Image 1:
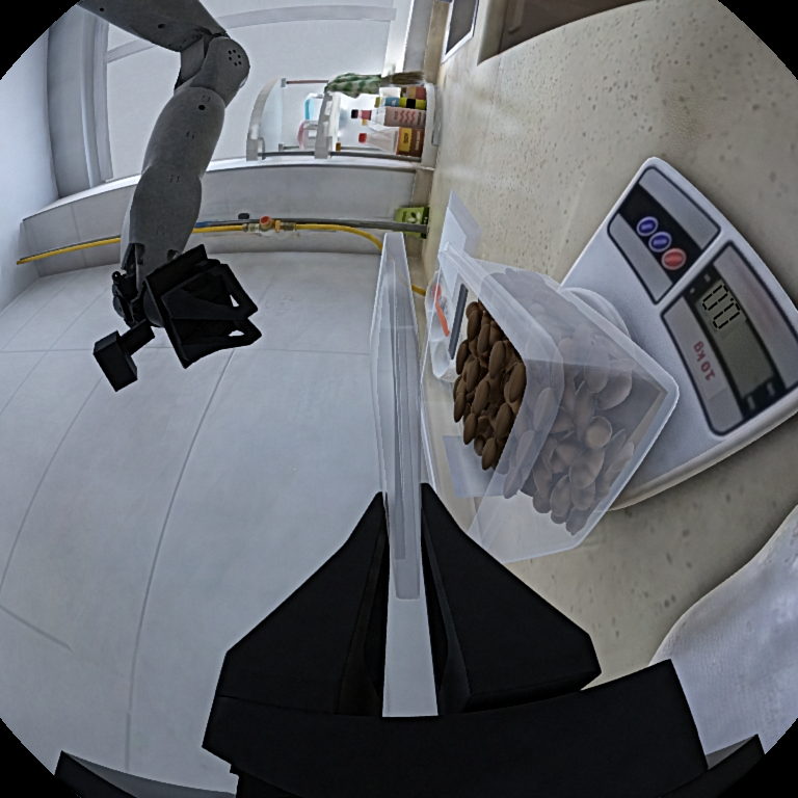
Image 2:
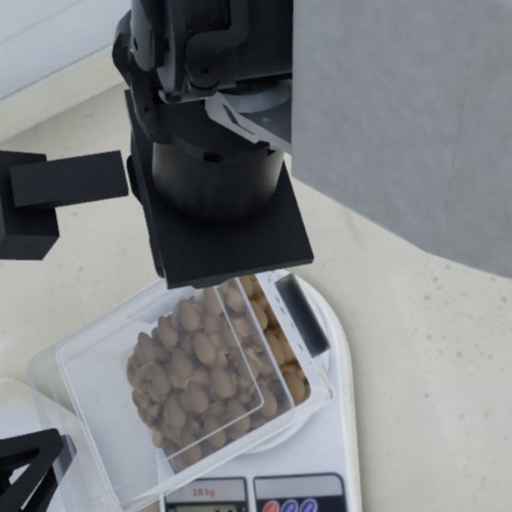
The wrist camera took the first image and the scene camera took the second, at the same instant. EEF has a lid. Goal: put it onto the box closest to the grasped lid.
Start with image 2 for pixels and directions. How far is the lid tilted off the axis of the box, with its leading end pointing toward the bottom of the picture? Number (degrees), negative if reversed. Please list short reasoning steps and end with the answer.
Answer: Leading end at (155, 389)
10 mm back along its center line: (148, 386)
If it were straight, that would be at (148, 388)
The difference has a component of 2.4 px toward the top of the picture
At about 1.58 px/mm, that's 2.4 / 1.58 = 1.5 mm
Its back end leans asin(1.5 / 10) = 9° that way, so its leading end points toward the bottom of the picture
Final answer: 9

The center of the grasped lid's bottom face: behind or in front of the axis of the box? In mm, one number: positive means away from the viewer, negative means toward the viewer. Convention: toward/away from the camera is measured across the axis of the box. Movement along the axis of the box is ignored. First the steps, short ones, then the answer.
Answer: Image 2: leading end at (155, 389), box at (179, 371)
Image 1: leading end at (410, 387), box at (445, 389)
Let g be the gap along the axis, d the offset away from image 2's camera, and s the offset downward in image 2
s ≈ 12.7 mm
In image 2 it looks 14.1 mm out along the axis: 0.43 g + 0.9 d - 0.02 s = 14.1
In image 1 it looks 17.1 mm out along the axis: 0.97 g - 0.1 d - 0.22 s = 17.1
Solving: g = 21.1 mm, d = 5.9 mm
Final answer: 5.9

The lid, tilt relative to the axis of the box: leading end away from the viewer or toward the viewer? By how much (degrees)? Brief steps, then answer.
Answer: If it were straight, the lid would be seen about 27° from end-on
It's seen about 30° from end-on
Its back end leans 30 - 27 = 3° away from the viewer, so its leading end points toward the viewer
Final answer: toward, 3°
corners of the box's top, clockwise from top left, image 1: (439, 246), (538, 371), (445, 582), (415, 395)
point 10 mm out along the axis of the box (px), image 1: (427, 388)
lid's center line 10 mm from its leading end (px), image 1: (389, 388)
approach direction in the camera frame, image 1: [0.99, 0.05, 0.11]
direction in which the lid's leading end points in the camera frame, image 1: [1.00, -0.04, -0.01]
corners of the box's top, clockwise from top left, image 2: (55, 349), (238, 235), (319, 397), (118, 510)
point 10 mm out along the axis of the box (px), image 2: (172, 370)
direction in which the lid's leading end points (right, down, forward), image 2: [0.41, 0.38, 0.83]
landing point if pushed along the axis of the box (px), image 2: (169, 390)
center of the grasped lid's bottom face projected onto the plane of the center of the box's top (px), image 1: (452, 389)
